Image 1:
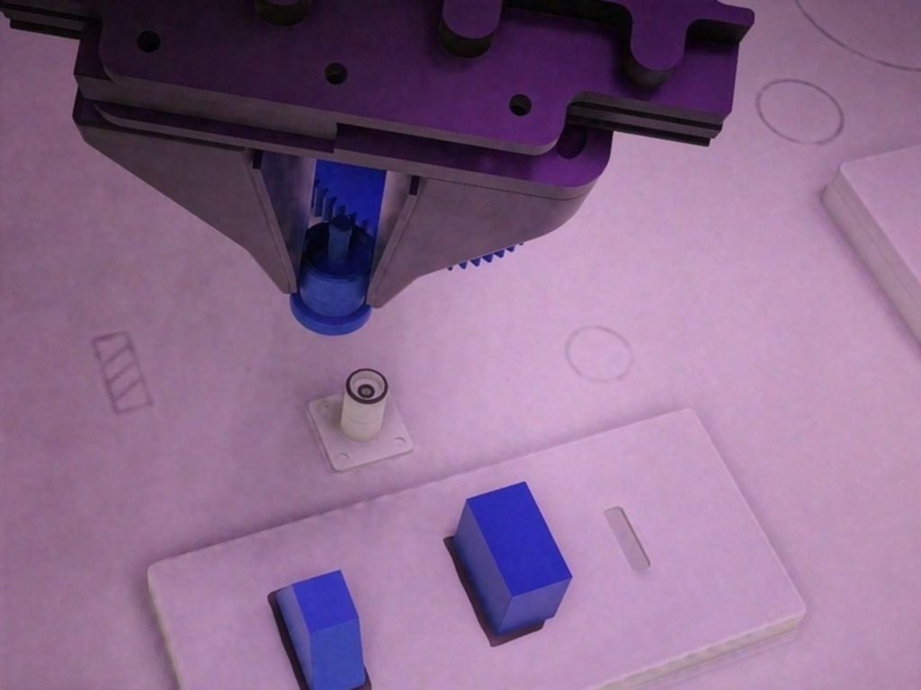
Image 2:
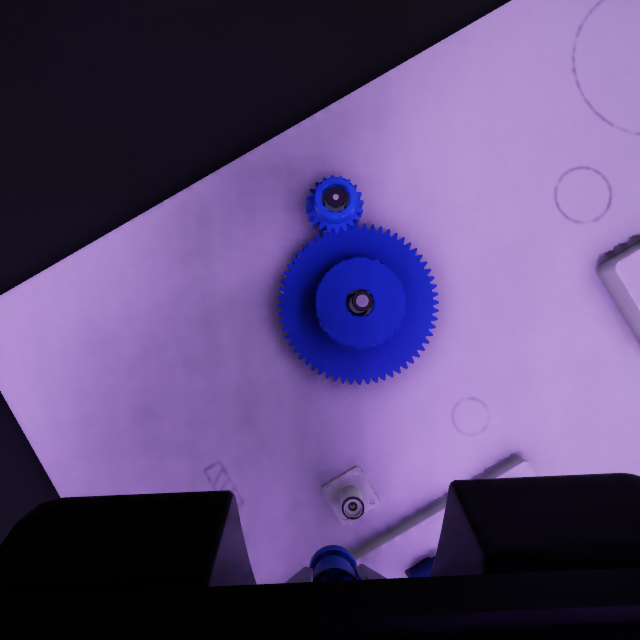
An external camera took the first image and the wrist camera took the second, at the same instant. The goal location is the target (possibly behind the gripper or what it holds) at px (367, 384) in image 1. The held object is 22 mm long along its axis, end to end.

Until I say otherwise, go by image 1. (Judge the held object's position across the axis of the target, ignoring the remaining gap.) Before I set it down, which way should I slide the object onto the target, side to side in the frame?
Right

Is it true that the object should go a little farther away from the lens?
Yes

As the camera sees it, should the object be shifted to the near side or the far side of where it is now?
the far side
